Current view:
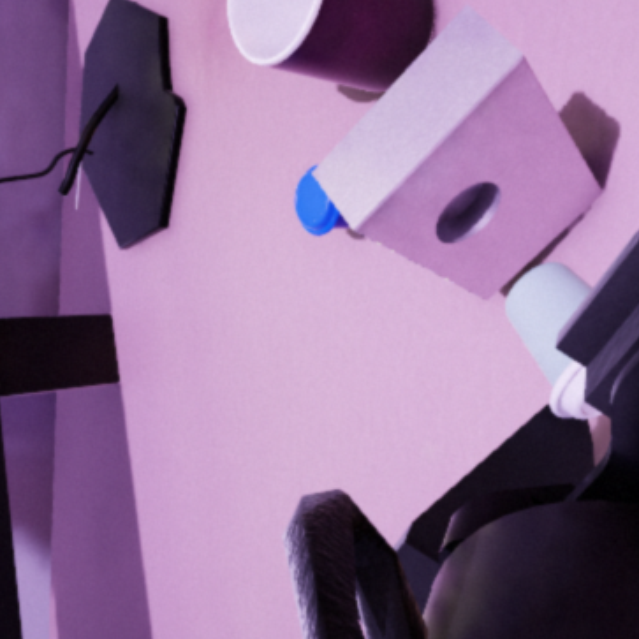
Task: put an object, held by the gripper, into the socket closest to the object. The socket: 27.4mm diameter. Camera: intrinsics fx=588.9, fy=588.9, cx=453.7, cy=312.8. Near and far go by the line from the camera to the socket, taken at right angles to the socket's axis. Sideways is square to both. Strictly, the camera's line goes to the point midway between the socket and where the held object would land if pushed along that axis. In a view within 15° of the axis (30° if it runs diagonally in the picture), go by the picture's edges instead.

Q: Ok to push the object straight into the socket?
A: Not yet. Tilt the object's tail end 9° away from the camera, pivoting on its leading end. Then guide it straight in.
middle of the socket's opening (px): [468, 213]
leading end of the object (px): [535, 289]
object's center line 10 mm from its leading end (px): [553, 310]
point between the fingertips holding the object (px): [604, 356]
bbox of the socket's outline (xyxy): [435, 182, 500, 243]
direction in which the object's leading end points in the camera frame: [-0.49, -0.67, 0.56]
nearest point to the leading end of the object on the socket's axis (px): [534, 290]
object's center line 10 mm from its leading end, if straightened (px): [554, 312]
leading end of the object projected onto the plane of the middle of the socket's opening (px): [469, 213]
